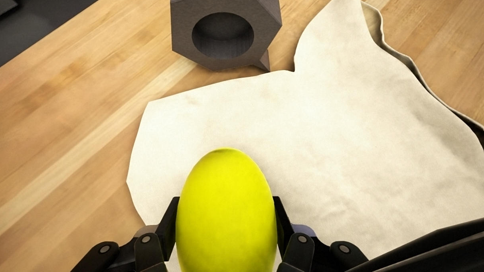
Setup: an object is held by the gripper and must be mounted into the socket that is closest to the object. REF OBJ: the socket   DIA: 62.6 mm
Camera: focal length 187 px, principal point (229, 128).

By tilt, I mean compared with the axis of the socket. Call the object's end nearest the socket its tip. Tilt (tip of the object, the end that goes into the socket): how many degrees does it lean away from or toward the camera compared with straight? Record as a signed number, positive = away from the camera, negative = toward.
5°
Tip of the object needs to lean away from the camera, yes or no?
No
